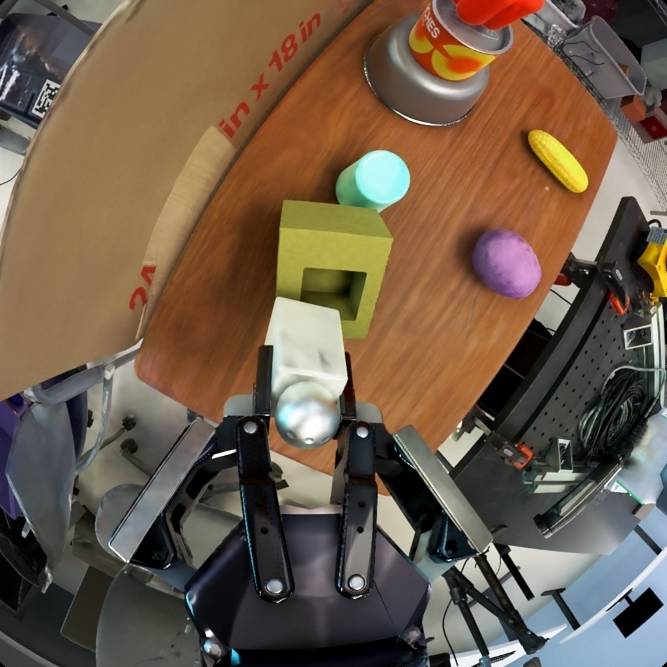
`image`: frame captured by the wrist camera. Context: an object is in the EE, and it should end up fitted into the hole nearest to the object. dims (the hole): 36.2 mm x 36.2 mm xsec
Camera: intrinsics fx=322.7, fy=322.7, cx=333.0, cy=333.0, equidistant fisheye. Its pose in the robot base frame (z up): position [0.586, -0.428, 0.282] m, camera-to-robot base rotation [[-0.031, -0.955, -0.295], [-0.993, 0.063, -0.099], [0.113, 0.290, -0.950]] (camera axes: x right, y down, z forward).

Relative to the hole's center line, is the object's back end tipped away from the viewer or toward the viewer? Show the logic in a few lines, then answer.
If it were straight, the object would be seen about 42° from end-on
It's seen about 31° from end-on
Its back end leans 42 - 31 = 11° toward the viewer, so its leading end points away from the viewer
Final answer: Toward
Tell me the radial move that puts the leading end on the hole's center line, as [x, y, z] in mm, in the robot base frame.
[8.3, -19.0, 4.5]
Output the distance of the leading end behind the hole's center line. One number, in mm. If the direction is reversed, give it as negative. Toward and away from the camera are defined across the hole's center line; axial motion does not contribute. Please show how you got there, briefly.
Leading end at (300, 330), hole at (331, 295)
Gap along the axis ≈ 18.5 mm
Pushed straight in, it lands at (299, 309)
Its miss has a component of 11.3 px away from the viewer
Scale that way ≈ 1.34 px/mm
Offset = 11.3 / 1.34 = 8.4 mm
Final answer: 8.4
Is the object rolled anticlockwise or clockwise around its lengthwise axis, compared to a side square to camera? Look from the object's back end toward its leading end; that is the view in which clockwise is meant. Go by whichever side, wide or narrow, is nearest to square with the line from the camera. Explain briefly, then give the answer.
Across its leading end, its midline runs from (269, 323) to (330, 336)
Square to the camera, that would run from (268, 332) to (331, 327)
So it's rolled about 18° clockwise
Final answer: Clockwise
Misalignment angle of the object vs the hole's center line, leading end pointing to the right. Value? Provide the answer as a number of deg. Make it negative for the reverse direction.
-2
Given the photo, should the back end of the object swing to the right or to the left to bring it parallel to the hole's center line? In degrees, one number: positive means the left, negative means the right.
2
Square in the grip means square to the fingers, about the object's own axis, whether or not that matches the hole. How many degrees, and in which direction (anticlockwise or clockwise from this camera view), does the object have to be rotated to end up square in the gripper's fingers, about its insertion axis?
9°, anticlockwise
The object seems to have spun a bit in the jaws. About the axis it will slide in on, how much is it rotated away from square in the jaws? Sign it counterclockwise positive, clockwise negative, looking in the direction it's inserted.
-9°
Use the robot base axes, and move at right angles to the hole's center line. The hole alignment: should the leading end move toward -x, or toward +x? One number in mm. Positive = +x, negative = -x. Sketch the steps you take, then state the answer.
Move to the right ≈ 19.4 mm, along [0.03, -1.00, 0.04]
Move away from the viewer ≈ -8.5 mm, along [-0.90, -0.05, -0.43]
x: 19.4 × 0.03 + -8.5 × -0.9 = 8.2 mm
Final answer: 8.2
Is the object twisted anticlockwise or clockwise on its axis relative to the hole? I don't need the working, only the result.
Clockwise
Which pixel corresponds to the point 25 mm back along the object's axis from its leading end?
(302, 356)
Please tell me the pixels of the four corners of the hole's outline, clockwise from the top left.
(303, 267), (367, 272), (355, 320), (298, 317)
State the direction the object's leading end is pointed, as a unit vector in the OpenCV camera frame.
[-0.12, -0.52, 0.85]
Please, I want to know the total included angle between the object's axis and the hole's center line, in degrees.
11°
